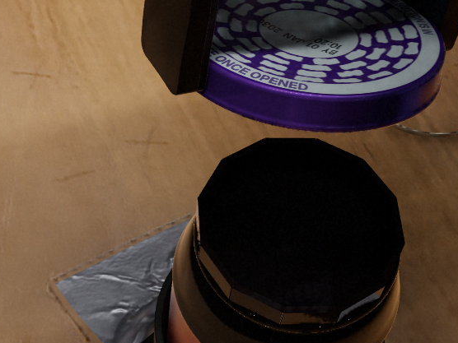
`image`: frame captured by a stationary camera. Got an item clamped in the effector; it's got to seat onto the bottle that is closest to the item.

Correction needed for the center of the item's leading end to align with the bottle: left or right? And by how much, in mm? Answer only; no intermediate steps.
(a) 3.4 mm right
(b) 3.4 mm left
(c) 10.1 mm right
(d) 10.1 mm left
c
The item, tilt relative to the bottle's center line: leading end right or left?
Right
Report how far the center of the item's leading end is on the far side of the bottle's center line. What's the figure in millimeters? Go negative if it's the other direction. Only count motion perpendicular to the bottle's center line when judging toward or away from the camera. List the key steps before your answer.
Leading end at (304, 58), bottle at (300, 220)
Gap along the axis ≈ 55.6 mm
Pushed straight on, it lands at (274, 182)
Its miss has a component of 29.6 px away from the camera
Scale that way ≈ 2.86 px/mm
Offset = 29.6 / 2.86 = 10.3 mm
Final answer: 10.3
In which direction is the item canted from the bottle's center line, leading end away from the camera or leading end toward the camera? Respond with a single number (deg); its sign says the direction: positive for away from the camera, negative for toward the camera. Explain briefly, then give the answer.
If it were straight, the item would be seen about 42° from end-on
It's seen about 62° from end-on
Its top leans 62 - 42 = 20° away from the camera, so its leading end points toward the camera
Final answer: -20
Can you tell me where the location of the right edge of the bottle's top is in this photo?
(404, 247)
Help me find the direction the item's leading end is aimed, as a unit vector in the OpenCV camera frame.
[-0.08, 0.80, 0.60]
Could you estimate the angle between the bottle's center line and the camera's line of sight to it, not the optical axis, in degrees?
33°
